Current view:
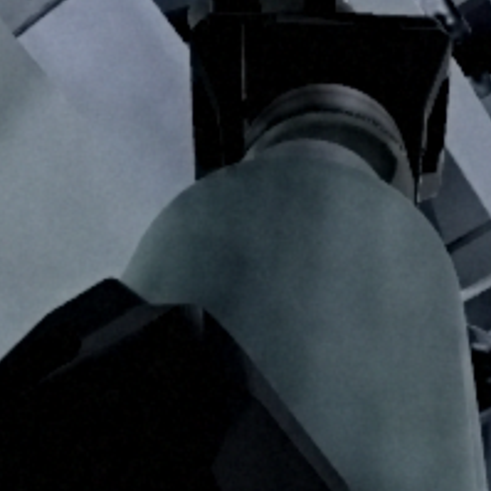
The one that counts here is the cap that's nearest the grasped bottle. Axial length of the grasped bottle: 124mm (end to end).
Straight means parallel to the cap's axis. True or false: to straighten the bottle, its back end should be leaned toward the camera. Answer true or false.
true
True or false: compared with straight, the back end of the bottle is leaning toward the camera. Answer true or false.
false
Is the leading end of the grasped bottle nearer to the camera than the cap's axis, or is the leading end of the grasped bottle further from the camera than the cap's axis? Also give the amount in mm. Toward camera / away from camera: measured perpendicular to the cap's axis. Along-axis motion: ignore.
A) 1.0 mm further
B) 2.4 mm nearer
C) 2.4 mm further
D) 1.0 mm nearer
B
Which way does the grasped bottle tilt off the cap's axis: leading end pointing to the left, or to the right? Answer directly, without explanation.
Right
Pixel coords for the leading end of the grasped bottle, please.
(309, 212)
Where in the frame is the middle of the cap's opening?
(324, 197)
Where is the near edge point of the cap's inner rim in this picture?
(324, 118)
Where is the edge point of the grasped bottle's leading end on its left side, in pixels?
(231, 209)
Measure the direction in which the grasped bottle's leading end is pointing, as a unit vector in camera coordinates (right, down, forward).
[0.14, -0.44, 0.89]
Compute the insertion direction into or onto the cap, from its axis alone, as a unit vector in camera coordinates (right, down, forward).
[0.07, -0.40, 0.91]
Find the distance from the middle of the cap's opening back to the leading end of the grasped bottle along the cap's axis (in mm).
13.8
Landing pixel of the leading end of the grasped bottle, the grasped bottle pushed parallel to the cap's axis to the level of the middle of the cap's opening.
(309, 190)
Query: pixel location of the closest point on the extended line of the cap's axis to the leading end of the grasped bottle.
(325, 220)
